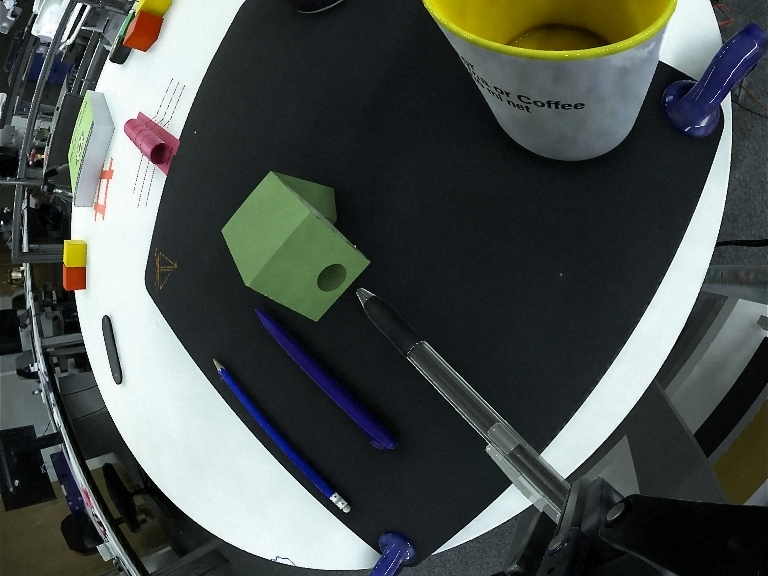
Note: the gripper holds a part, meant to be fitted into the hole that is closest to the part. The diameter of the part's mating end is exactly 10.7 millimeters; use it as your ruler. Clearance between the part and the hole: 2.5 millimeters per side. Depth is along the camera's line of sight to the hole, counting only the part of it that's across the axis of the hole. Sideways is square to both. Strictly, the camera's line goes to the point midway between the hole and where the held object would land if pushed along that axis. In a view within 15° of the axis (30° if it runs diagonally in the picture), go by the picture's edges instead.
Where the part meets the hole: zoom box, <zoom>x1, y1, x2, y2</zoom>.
<zoom>280, 240, 400, 360</zoom>
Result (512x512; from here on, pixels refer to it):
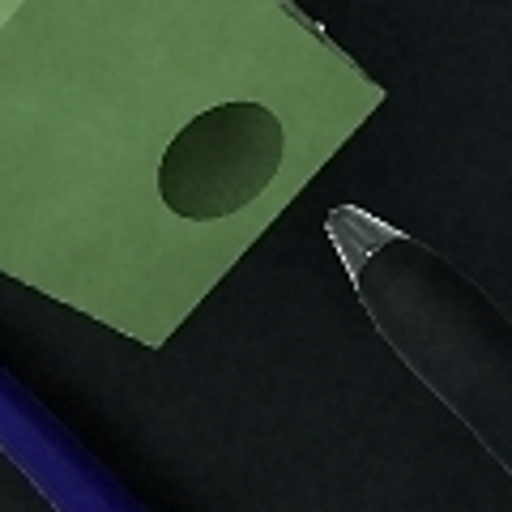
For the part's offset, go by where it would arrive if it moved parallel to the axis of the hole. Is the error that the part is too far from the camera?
Yes
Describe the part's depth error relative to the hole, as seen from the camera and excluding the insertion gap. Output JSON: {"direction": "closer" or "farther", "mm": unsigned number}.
{"direction": "farther", "mm": 4.1}
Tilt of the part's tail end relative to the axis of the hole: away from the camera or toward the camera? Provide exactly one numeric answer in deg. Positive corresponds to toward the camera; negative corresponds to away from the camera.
-5.2
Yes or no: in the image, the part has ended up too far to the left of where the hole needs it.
No
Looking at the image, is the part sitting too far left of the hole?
No
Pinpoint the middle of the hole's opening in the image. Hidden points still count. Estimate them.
[222, 162]
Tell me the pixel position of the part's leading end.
[339, 216]
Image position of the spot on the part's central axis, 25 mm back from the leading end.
[482, 367]
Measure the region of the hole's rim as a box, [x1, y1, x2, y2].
[158, 101, 284, 219]
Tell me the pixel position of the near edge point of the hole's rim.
[187, 123]
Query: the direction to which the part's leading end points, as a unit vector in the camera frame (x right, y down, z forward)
[-0.60, -0.59, 0.55]
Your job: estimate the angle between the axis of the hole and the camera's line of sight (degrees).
44.6°
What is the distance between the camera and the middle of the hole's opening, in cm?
16.6 cm
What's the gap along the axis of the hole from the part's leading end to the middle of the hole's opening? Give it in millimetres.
13.7 mm
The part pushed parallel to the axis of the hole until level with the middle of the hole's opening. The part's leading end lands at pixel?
[278, 148]
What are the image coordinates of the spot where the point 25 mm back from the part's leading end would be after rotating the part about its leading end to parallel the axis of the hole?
[469, 362]
